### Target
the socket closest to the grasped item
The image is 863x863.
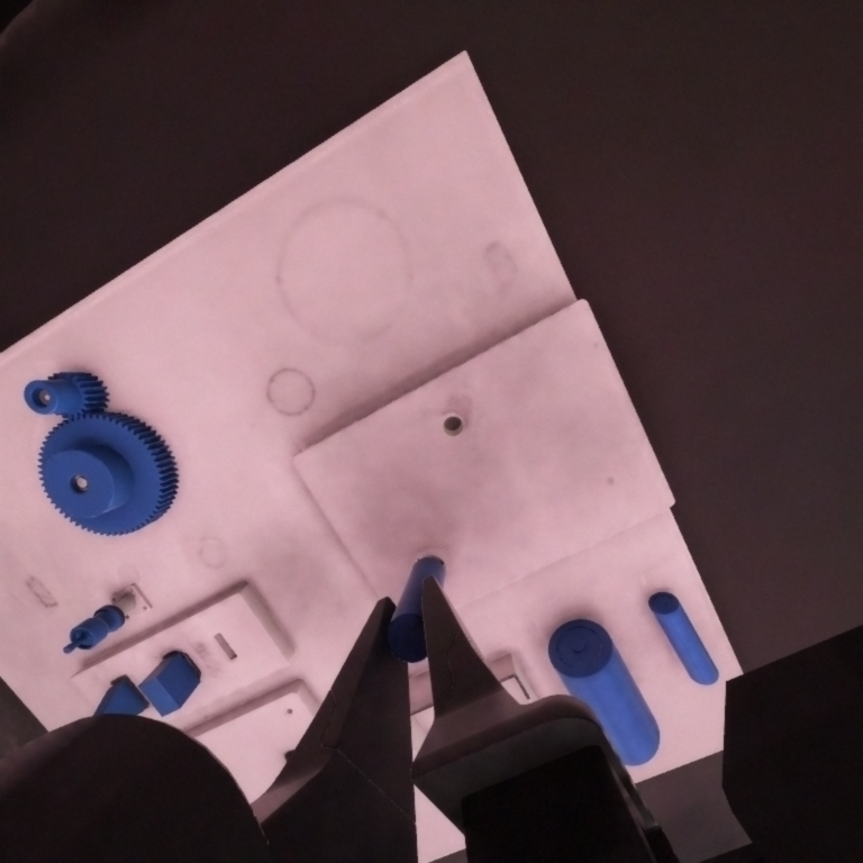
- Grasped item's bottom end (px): (428, 573)
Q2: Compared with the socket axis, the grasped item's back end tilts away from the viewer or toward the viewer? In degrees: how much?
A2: 10° toward
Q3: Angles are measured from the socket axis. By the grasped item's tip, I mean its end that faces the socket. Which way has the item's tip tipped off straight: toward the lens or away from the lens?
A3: Away from the lens, by 10°.
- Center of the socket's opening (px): (429, 571)
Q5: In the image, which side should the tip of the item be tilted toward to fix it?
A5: Left
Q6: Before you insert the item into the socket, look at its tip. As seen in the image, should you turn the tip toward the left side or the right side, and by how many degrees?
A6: The left side, 6 degrees
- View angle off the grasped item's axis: 24°
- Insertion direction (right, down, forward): [0.02, -0.18, 0.98]
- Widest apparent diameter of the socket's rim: 35 px
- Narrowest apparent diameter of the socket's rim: 31 px
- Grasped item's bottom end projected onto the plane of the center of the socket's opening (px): (428, 564)
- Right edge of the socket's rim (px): (446, 572)
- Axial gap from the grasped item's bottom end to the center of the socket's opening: 7.7 mm
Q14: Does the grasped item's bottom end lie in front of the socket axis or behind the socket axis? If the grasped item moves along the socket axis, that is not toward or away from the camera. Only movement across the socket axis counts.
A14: In front
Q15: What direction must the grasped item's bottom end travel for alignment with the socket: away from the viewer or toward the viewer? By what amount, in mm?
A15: 3.7 mm away
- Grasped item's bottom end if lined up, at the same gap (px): (428, 581)
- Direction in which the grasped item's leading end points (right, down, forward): [0.11, 0.00, 0.99]
